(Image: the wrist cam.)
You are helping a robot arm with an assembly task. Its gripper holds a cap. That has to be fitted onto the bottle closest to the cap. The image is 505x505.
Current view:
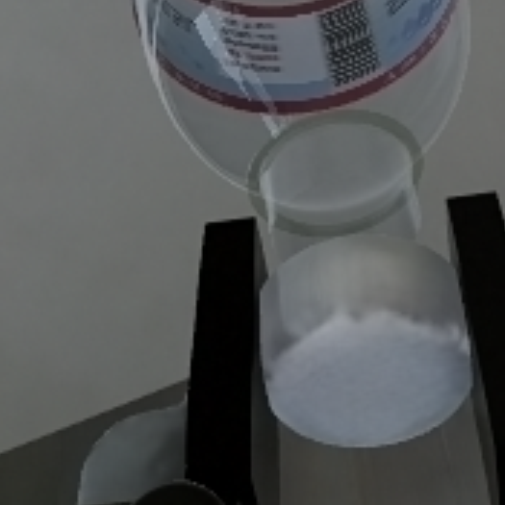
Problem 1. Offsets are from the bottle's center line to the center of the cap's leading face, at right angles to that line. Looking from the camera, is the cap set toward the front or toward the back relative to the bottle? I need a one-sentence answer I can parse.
It is set toward the front.
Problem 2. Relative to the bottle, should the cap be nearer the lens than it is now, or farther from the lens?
Farther
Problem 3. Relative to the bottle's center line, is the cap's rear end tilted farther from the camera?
no
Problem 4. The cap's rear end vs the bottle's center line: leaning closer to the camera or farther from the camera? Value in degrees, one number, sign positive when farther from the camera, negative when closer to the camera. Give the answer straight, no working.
-5.2
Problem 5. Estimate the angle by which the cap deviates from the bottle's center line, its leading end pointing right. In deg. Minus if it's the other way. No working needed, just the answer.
+4.2
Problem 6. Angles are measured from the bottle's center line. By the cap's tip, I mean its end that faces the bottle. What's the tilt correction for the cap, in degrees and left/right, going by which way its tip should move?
4.2° left
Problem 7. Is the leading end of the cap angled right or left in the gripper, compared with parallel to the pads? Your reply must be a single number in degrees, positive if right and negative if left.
-0.5
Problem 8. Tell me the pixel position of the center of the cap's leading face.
(361, 308)
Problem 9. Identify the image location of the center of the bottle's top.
(346, 229)
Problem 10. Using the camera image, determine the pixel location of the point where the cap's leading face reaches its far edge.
(374, 376)
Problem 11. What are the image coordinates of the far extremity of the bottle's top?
(355, 277)
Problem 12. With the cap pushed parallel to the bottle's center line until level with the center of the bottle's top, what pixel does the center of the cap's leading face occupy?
(344, 220)
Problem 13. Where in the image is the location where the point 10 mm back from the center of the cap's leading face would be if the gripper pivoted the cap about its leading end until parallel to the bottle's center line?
(374, 376)
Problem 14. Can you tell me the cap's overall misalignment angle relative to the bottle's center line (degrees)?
6.7°
